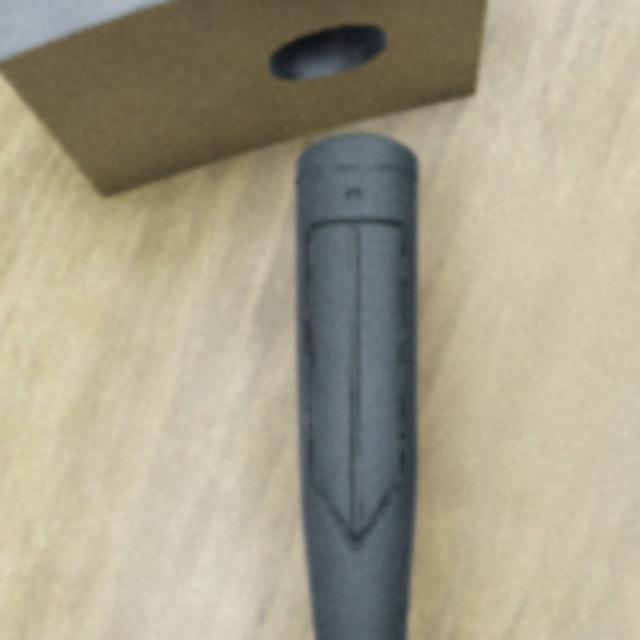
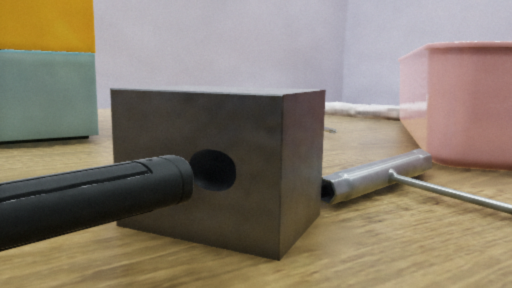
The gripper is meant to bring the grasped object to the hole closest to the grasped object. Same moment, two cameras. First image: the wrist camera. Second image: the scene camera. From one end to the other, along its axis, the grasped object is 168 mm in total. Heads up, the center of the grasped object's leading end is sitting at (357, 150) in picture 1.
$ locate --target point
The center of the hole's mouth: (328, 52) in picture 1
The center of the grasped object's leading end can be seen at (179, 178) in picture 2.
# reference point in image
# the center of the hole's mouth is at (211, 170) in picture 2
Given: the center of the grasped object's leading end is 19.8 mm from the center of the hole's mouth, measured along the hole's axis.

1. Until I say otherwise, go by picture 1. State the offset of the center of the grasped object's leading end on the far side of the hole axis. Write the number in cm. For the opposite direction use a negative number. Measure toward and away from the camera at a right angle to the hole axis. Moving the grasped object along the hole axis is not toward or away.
-0.2
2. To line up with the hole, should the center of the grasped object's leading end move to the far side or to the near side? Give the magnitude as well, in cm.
far side, 0.2 cm
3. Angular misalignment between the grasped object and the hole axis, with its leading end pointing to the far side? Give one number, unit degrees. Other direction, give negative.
+2
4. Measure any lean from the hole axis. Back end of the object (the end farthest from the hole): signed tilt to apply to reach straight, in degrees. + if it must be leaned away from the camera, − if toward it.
2°
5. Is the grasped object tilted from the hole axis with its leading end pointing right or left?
right
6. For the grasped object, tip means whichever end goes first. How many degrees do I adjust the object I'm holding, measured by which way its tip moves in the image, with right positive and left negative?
-15°
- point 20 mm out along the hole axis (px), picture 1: (359, 156)
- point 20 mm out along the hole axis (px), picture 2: (178, 183)
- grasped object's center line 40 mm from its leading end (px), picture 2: (45, 206)
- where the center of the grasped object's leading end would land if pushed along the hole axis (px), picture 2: (211, 165)
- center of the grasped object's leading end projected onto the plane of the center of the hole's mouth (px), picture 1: (326, 47)
